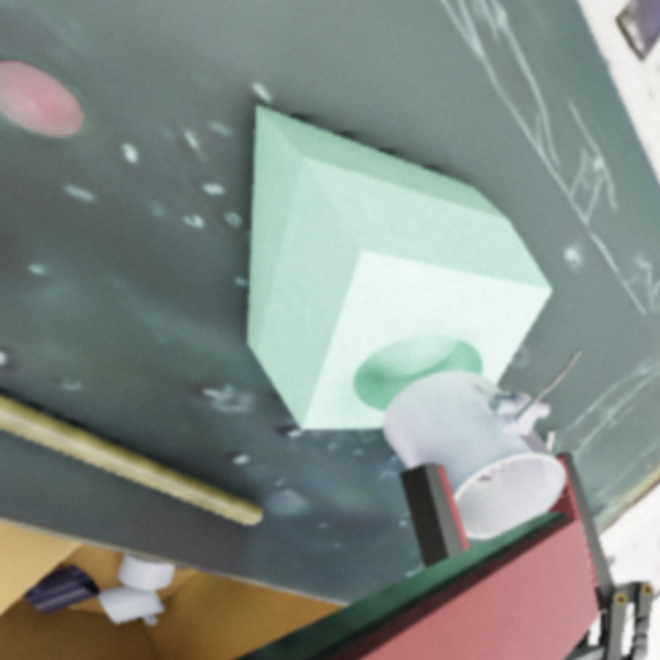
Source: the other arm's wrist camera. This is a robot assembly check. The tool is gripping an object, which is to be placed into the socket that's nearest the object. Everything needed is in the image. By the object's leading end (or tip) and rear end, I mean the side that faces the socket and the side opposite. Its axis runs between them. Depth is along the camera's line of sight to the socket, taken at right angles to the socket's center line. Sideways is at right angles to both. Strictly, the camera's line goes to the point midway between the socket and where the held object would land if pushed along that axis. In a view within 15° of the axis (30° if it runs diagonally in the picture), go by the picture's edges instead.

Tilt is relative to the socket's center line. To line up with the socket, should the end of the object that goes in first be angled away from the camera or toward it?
toward

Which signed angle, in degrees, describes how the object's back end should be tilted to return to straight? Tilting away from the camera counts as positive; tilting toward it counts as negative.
+10°

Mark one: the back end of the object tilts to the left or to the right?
right

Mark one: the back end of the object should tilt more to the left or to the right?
left

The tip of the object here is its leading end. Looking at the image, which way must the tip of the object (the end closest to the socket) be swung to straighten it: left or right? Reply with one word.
right
